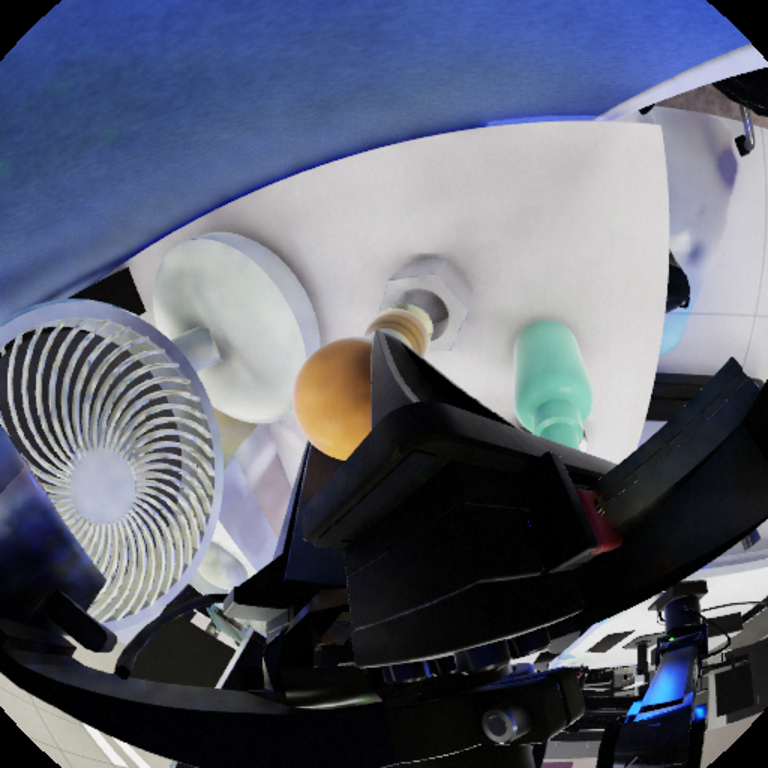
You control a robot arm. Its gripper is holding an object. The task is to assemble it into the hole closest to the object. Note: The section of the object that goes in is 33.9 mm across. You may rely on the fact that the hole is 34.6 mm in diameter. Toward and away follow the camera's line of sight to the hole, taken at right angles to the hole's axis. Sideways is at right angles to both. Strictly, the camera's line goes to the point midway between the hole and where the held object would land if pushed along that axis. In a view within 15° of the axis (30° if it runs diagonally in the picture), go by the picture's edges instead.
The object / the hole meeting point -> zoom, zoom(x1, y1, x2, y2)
zoom(220, 260, 510, 550)
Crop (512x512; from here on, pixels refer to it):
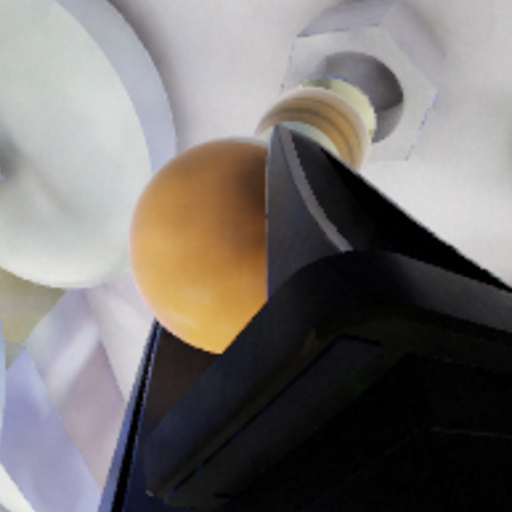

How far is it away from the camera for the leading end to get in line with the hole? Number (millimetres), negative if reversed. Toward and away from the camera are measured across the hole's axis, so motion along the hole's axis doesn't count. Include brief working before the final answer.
Leading end at [329, 120], hole at [352, 99]
Gap along the axis ≈ 12.3 mm
Pushed straight in, it lands at [338, 105]
Its miss has a component of 12.0 px away from the camera
Scale that way ≈ 2.62 px/mm
Offset = 12.0 / 2.62 = 4.6 mm
=> -4.6

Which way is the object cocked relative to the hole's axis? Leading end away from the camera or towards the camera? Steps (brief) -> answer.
If it were straight, the object would be seen about 29° from end-on
It's seen about 22° from end-on
Its tail end leans 29 - 22 = 7° towards the camera, so its leading end points away from the camera
=> Away
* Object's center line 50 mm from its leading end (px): [283, 182]
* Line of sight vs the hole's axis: 27°
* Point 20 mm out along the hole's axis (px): [338, 125]
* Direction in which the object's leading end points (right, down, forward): [0.29, -0.45, 0.85]
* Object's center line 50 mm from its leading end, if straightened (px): [279, 202]
